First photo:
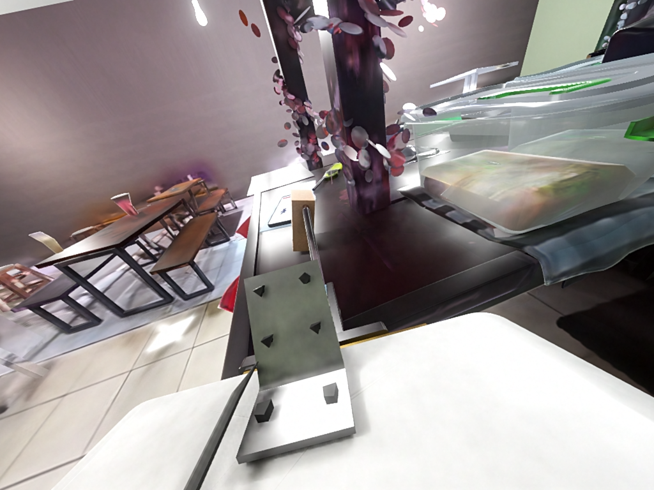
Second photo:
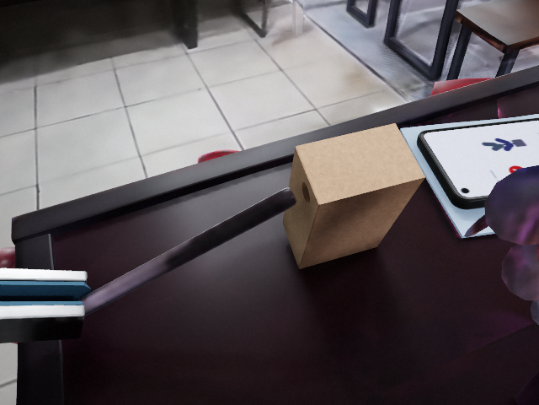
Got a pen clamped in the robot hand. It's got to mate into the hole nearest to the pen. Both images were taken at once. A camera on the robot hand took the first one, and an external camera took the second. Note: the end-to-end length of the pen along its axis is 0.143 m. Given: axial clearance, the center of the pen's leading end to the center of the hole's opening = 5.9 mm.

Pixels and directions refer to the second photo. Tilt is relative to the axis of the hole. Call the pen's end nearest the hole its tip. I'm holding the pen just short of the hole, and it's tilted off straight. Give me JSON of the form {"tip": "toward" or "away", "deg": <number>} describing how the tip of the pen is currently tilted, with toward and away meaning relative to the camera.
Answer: {"tip": "toward", "deg": 20.0}
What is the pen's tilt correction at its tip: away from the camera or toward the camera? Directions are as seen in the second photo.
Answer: The tip needs 20.0° away from the camera.
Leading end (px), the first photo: (305, 209)
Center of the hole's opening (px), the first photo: (305, 208)
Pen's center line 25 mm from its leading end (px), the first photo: (308, 224)
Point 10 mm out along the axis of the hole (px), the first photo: (306, 211)
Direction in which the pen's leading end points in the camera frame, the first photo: [-0.20, -0.82, 0.54]
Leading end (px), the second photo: (293, 195)
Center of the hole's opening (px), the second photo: (305, 192)
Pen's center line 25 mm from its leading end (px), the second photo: (244, 221)
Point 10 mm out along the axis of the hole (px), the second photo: (284, 198)
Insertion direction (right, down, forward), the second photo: [0.95, -0.24, 0.18]
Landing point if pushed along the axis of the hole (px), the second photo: (305, 191)
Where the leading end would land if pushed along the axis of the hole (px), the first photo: (305, 207)
